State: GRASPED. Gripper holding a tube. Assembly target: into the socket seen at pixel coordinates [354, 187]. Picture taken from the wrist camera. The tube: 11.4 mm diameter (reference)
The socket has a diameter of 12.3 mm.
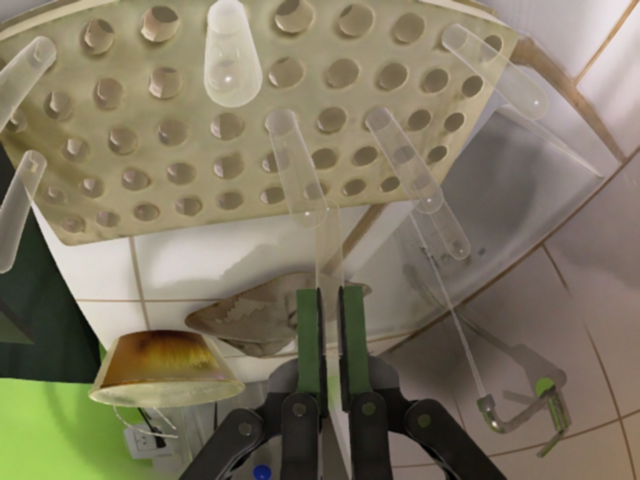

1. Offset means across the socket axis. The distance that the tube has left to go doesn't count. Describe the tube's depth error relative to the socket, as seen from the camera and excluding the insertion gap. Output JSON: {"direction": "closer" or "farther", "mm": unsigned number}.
{"direction": "closer", "mm": 10.7}

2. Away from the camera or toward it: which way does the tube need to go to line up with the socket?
away

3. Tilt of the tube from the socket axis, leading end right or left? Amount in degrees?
right, 14°

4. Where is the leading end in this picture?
[327, 201]

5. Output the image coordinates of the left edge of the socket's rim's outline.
[343, 191]

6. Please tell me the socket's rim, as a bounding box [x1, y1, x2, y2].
[343, 179, 365, 195]

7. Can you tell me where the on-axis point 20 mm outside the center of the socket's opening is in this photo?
[367, 217]

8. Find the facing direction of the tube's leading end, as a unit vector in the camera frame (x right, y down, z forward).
[-0.01, -0.85, 0.52]

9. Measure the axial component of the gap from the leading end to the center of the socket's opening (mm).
10.2 mm

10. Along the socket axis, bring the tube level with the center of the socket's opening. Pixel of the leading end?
[321, 186]

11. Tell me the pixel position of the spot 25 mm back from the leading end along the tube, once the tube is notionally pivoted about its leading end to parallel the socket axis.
[342, 245]
